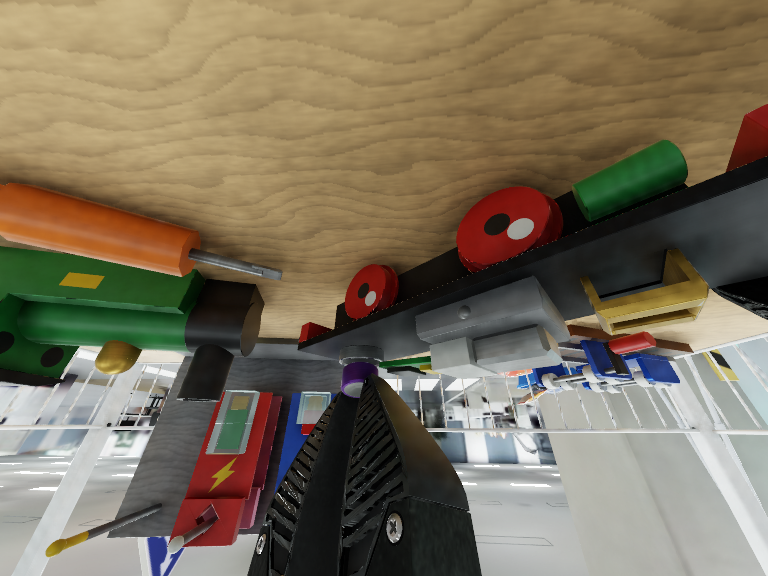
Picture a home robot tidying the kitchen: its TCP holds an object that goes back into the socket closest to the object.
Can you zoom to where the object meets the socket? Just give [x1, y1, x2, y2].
[290, 320, 390, 420]
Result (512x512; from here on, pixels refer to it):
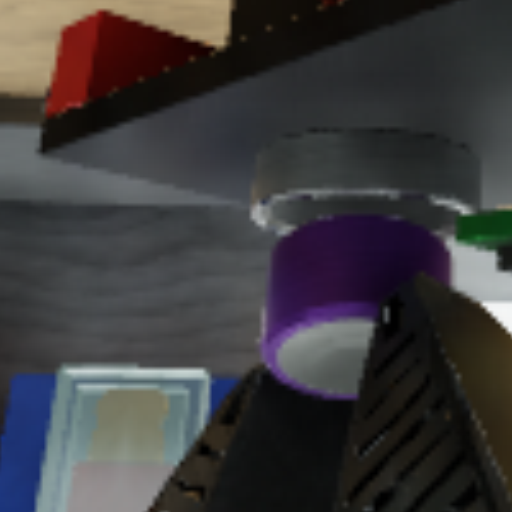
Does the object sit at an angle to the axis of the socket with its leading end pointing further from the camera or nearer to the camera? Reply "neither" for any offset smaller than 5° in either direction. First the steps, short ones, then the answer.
If it were straight, the object would be seen about 79° from end-on
It's seen about 60° from end-on
Its tail end leans 79 - 60 = 19° nearer to the camera, so its leading end points further from the camera
Answer: further
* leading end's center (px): (362, 259)
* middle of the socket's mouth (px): (366, 219)
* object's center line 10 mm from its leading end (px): (357, 358)
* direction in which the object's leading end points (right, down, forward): [-0.03, -0.65, 0.76]
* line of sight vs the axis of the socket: 77°
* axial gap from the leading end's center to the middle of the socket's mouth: 3.8 mm
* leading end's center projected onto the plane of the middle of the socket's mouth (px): (364, 220)
